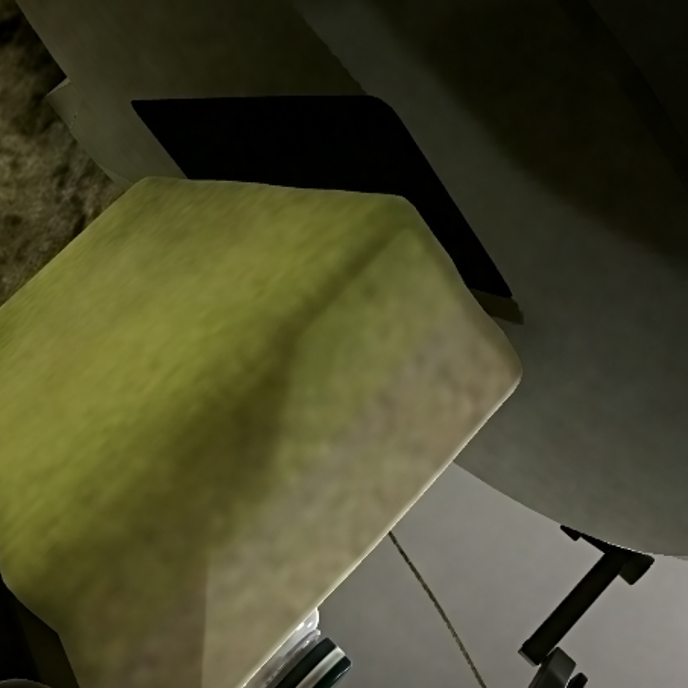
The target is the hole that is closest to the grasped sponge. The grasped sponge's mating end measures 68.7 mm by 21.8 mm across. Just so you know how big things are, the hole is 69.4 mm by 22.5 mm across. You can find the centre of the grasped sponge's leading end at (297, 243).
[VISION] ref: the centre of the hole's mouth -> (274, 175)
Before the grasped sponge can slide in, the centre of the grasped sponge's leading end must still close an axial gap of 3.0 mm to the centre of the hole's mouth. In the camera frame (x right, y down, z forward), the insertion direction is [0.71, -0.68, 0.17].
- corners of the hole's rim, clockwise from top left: (126, 99), (385, 93), (517, 301), (218, 217)
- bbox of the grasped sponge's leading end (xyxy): [148, 167, 538, 366]
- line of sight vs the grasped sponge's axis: 73°
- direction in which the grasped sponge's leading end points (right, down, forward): [0.70, -0.69, 0.20]
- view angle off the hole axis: 73°
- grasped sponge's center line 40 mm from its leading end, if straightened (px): (41, 488)
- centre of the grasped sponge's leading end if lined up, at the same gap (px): (255, 193)
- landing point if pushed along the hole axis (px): (315, 226)

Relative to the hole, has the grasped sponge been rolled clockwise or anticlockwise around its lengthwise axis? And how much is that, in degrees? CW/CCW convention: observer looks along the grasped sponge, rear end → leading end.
anticlockwise, 1°

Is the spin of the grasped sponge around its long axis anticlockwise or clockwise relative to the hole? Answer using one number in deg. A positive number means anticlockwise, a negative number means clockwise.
1

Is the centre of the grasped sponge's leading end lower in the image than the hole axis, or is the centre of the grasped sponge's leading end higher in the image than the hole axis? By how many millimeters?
lower, 7.6 mm

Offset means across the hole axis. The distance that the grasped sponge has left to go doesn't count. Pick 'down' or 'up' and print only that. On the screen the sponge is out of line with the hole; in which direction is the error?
down

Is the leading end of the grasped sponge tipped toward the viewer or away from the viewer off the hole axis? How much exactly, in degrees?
away, 2°

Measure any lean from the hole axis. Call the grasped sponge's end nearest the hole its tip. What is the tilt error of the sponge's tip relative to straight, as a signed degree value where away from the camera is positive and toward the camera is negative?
+2°

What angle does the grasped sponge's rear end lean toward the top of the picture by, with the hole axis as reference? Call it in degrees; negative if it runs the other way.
-1

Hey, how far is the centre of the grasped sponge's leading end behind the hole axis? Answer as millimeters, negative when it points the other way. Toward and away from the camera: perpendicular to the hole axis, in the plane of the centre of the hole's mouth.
1.7

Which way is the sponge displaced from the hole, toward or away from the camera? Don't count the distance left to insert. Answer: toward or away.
away
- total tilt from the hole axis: 2°
